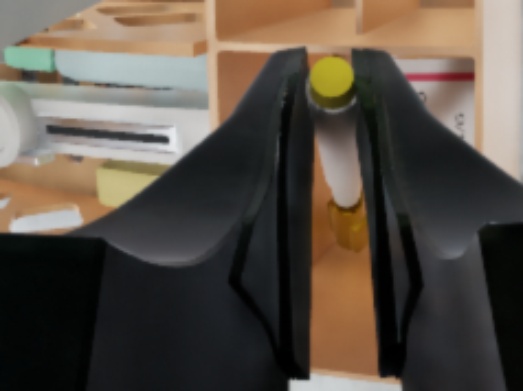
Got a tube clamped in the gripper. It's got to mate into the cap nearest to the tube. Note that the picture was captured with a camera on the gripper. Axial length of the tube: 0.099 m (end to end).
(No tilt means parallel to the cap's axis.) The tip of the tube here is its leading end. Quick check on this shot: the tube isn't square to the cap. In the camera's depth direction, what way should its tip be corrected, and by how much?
Toward the camera, 14°
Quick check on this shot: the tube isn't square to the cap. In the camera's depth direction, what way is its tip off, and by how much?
Away from the camera, 14°
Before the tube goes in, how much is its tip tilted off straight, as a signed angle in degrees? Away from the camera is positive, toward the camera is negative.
+14°
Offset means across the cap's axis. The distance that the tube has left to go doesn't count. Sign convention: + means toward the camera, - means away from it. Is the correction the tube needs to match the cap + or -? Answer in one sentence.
The correction is -.
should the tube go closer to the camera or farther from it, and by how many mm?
farther from the camera, 3.0 mm
